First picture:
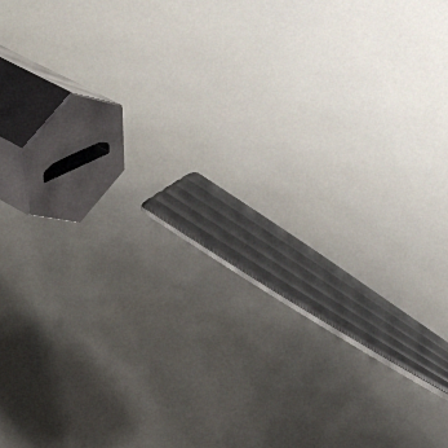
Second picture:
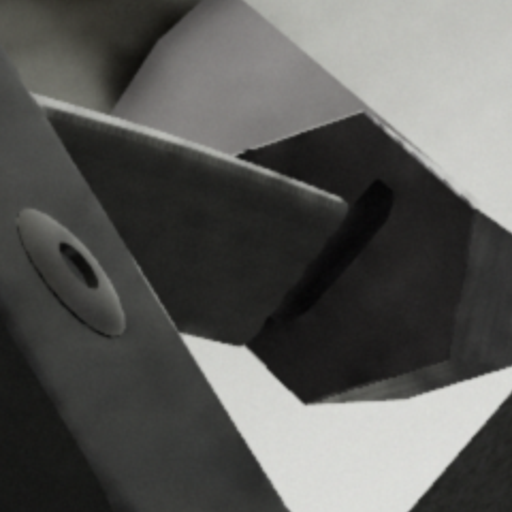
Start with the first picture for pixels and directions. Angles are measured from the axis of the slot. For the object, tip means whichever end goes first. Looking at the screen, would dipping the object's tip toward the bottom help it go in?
Yes
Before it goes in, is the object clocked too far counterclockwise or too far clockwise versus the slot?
counterclockwise
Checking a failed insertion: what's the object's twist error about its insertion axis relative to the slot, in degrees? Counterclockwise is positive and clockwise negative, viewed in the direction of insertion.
3°
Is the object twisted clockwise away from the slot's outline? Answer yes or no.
No
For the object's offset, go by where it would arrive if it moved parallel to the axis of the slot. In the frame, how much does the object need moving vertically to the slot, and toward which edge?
3 mm, toward the bottom edge
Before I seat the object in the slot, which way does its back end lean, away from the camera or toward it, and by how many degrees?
Away from the camera, by 10 degrees.
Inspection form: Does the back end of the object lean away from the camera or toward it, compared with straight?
The back end leans 10° away from the camera.
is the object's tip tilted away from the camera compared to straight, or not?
no
